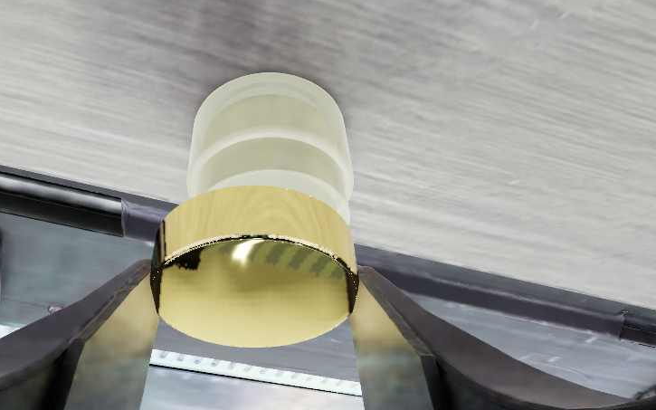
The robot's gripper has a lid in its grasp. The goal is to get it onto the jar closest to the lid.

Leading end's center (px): (254, 250)
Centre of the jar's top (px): (270, 224)
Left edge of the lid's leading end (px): (156, 251)
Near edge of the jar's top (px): (271, 168)
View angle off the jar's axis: 52 degrees
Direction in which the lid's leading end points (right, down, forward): [0.00, -0.70, 0.71]

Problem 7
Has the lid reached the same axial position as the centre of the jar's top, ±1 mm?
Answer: No
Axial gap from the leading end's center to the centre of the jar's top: 12.7 mm
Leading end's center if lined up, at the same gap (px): (271, 259)
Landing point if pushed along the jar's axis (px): (254, 215)

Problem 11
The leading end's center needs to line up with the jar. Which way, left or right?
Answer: Right

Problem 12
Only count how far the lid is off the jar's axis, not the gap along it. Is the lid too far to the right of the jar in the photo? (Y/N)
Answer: N

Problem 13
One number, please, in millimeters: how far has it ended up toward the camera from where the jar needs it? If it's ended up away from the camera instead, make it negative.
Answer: +4.2 mm

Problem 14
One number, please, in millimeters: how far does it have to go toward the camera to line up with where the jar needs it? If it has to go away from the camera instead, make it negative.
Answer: -4.2 mm

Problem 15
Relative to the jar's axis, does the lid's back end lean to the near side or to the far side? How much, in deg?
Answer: 0 degrees

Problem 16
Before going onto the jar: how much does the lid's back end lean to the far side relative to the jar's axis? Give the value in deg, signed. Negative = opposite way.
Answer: 0
